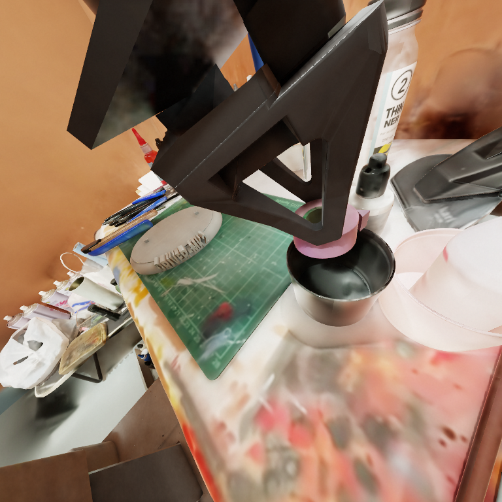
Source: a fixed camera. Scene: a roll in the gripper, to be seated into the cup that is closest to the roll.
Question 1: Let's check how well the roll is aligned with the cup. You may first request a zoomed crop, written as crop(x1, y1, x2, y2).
crop(220, 170, 450, 400)
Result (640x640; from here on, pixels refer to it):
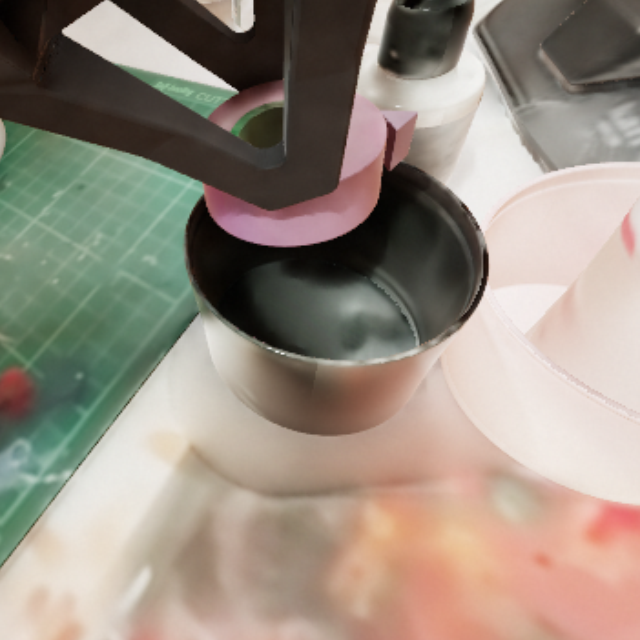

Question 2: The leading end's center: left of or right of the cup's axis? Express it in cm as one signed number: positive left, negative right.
0.87

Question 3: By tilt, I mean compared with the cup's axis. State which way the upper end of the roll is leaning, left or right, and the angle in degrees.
Left, 2 degrees

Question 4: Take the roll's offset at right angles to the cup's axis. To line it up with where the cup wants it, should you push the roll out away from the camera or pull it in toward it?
Pull in

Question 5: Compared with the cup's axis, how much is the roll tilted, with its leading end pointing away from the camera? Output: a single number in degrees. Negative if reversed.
-1

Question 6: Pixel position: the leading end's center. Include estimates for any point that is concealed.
(285, 185)

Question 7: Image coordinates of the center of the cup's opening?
(319, 236)

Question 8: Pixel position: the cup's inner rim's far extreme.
(324, 147)

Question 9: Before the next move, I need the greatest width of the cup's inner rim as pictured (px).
296

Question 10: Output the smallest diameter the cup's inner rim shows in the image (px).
210

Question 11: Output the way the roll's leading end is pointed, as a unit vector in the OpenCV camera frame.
[0.30, 0.64, 0.71]

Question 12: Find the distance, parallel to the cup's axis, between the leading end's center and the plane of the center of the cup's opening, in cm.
0.14 cm

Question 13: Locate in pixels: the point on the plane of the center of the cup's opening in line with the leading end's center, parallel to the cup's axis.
(285, 188)

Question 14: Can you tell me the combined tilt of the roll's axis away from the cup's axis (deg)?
2
